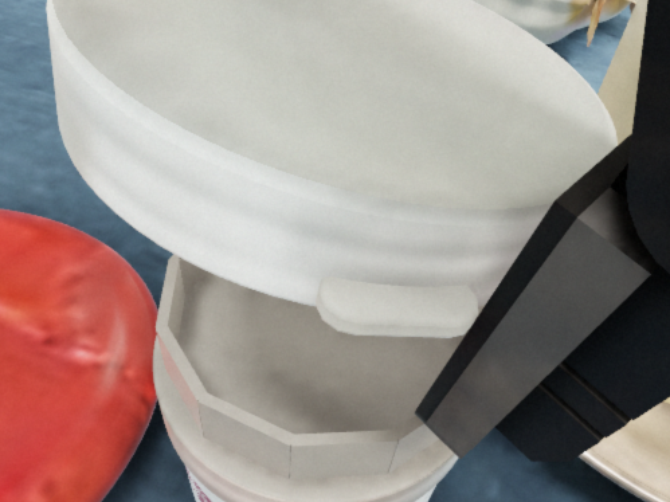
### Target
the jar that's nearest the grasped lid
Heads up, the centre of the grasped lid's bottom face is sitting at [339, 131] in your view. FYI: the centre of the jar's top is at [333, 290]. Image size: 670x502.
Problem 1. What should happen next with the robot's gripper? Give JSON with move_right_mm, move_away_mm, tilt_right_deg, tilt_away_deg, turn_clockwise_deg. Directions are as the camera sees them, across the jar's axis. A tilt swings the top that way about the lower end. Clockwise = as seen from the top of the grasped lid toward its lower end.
{"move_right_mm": 1.2, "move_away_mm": -0.3, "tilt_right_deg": -8, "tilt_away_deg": -3, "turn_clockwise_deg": 0}

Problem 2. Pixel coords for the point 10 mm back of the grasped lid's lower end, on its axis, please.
[363, 41]

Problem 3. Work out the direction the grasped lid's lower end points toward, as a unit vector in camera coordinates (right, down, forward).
[-0.28, 0.71, 0.65]

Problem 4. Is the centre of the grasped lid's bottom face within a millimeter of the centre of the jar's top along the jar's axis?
No

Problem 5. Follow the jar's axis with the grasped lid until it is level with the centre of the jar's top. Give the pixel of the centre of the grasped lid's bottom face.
[324, 288]

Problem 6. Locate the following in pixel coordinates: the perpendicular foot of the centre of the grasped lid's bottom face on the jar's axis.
[350, 134]

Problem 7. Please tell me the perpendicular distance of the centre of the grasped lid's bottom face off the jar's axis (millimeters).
1.3 mm
